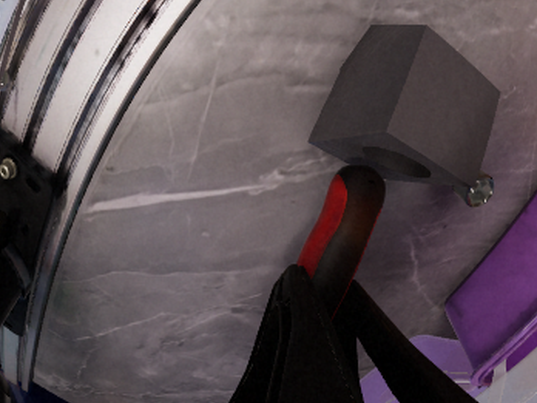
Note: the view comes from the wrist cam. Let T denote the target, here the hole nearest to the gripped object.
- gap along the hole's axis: 4 mm
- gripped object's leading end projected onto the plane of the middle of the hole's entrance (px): (371, 158)
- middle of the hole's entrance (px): (396, 162)
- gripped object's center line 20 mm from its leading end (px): (345, 220)
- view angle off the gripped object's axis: 76°

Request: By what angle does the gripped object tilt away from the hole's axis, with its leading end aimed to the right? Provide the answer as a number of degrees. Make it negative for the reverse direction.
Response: -1
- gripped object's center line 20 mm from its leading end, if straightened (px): (345, 220)

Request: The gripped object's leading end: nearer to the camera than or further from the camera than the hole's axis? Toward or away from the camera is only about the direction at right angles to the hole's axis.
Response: further

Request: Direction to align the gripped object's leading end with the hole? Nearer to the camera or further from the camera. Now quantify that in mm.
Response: nearer, 7 mm
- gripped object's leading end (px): (367, 168)
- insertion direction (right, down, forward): [0.39, -0.90, 0.19]
